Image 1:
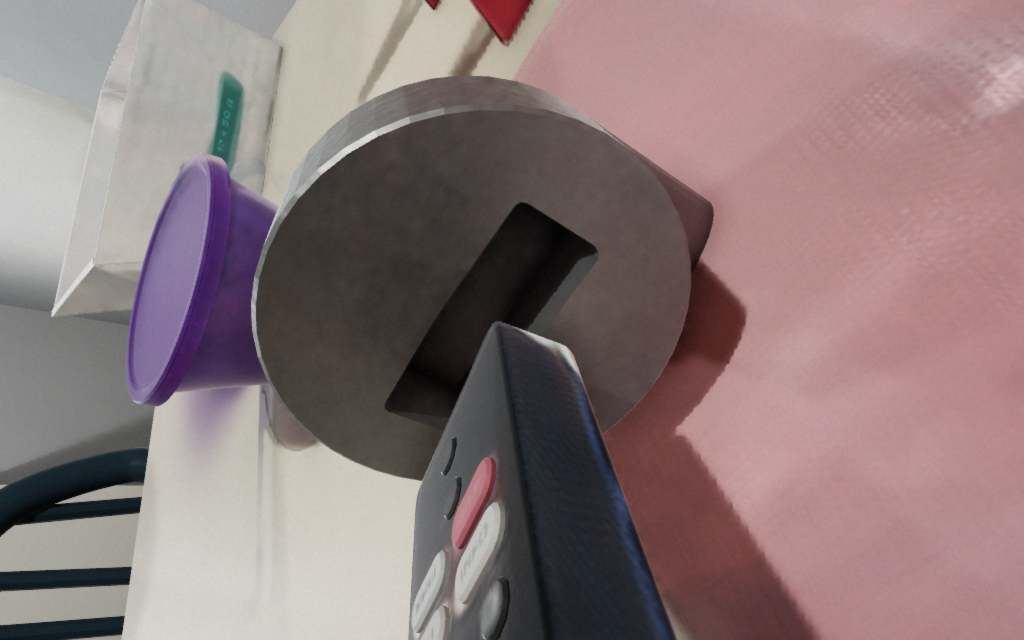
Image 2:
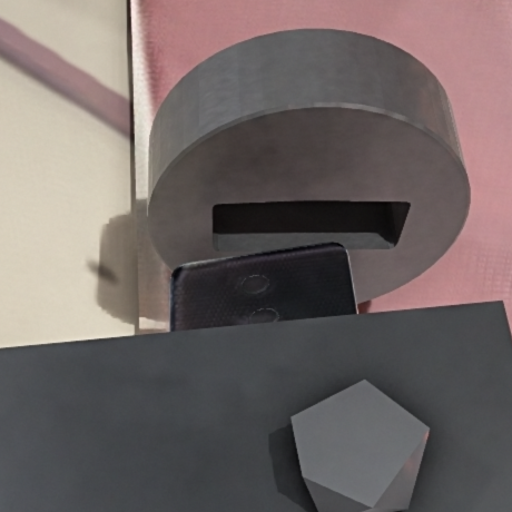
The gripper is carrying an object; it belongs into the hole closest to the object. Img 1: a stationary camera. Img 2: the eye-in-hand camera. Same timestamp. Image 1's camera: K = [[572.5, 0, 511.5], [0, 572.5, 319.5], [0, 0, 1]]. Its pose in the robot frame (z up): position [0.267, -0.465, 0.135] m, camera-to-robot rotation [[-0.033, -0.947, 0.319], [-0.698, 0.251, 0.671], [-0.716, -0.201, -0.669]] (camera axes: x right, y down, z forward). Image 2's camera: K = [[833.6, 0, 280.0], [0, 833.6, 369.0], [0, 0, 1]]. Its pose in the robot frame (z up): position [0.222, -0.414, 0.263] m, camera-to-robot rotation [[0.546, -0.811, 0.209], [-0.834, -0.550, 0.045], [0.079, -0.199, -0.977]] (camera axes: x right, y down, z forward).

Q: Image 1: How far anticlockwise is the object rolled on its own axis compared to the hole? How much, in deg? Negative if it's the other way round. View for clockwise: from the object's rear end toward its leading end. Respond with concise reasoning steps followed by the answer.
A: Across its leading end, its midline runs from (450,410) to (523,428)
Matched to the hole, that would run from (454,405) to (519,434)
So it's rolled about 11° anticlockwise
So: 11
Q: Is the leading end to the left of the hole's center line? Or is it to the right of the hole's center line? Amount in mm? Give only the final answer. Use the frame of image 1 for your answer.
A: 3.8 mm left
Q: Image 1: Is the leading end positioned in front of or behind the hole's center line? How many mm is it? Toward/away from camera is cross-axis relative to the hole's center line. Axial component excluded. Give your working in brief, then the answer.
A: Image 1: leading end at (487,420), hole at (486,332)
Image 2: leading end at (260,269), hole at (309,226)
Let g be the gap along the axis, d the offset away from image 1's camera, and s the offset to the right in image 1
s ≈ -3.8 mm
In image 1 it looks 15.5 mm out along the axis: 0.57 g + 0.82 d + 0.03 s = 15.5
In image 2 it looks -13.1 mm across the axis (right is positive): -0.82 d + 0.57 s = -13.1
Solving: g = 8.2 mm, d = 13.3 mm
So: 13.3 mm behind
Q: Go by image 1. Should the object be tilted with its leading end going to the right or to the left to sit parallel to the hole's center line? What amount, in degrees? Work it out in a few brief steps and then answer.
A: Leading end at (487,420)
30 mm back along its center line: (501,559)
If it were straight, that would be at (521,564)
The difference has a component of 17.3 px to the left
At about 7.23 px/mm, that's 17.3 / 7.23 = 2.4 mm
Its rear end leans asin(2.4 / 30) = 5° that way, so its leading end points to the right
So: 5 degrees left
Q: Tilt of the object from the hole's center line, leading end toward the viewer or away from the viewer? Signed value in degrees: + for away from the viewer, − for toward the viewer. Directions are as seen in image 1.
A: 4
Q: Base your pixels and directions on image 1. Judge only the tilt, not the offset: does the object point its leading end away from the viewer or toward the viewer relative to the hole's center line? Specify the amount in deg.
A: 4 degrees away
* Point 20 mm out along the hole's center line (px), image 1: (507,403)
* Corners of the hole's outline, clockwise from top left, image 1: (515,196), (606,248), (464,437), (377,408)
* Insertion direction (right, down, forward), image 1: [-0.19, -0.53, 0.82]
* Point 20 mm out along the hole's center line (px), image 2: (316,293)
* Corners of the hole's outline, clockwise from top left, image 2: (211,201), (412,199), (398,249), (212,252)
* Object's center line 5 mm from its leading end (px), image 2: (262,284)
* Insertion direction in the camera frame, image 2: [-0.06, -0.87, 0.49]
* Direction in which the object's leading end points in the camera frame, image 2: [-0.07, -0.81, 0.58]
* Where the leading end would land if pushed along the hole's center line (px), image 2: (259,243)
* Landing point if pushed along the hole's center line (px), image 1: (480,391)
